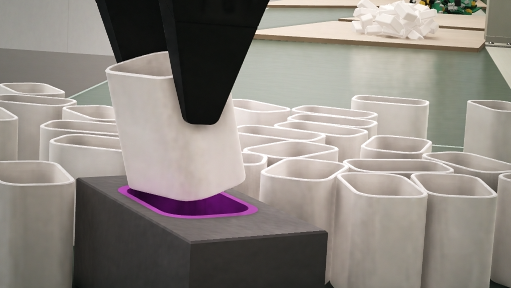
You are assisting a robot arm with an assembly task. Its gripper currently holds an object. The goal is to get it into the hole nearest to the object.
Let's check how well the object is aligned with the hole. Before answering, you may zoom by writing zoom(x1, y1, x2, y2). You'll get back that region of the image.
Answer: zoom(70, 20, 310, 260)
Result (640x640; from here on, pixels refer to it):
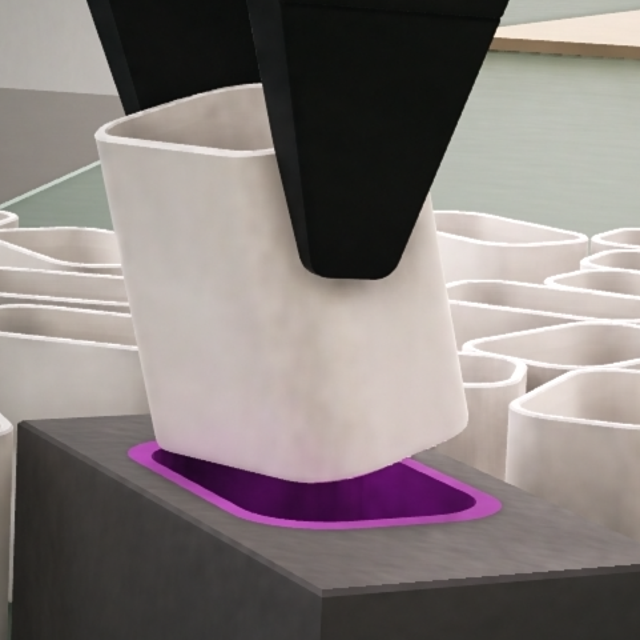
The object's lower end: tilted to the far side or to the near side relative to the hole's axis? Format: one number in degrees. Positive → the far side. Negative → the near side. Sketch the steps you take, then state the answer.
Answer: If it were straight, the object would be seen about 78° from end-on
It's seen about 73° from end-on
Its tail end leans 78 - 73 = 5° to the near side, so its lower end points to the far side
Answer: 5
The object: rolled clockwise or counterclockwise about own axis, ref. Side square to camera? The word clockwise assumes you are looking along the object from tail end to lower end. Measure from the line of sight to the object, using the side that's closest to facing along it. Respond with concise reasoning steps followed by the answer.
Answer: Across its lower end, its midline runs from [226, 469] to [392, 400]
Square to the camera, that would run from [205, 454] to [416, 414]
So it's rolled about 35° counterclockwise
Answer: Counterclockwise
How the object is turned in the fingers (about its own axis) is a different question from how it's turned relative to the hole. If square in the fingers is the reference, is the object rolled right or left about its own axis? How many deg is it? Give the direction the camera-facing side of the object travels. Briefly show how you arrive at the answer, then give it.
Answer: Across its lower end, its midline runs from [226, 469] to [392, 400]
Square in the fingers, that would run from [214, 464] to [405, 404]
So it's rolled about 13° right
Answer: Right, 13 deg
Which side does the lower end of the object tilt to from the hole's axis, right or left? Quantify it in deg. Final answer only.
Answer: Right, 13 deg
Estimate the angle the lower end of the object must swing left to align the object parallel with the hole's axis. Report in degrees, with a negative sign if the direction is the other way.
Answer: 13
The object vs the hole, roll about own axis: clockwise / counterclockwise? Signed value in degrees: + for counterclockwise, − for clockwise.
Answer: 12
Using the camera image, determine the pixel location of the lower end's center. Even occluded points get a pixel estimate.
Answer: [311, 434]
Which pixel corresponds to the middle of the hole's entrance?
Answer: [310, 477]
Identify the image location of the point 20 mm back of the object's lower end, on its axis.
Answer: [283, 285]
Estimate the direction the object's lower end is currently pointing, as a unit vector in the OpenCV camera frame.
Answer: [0.16, 0.95, 0.28]
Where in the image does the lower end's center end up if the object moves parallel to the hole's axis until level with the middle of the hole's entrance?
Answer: [309, 478]
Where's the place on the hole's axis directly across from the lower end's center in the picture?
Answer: [312, 434]
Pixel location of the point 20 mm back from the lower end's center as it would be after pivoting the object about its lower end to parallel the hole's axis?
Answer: [318, 279]
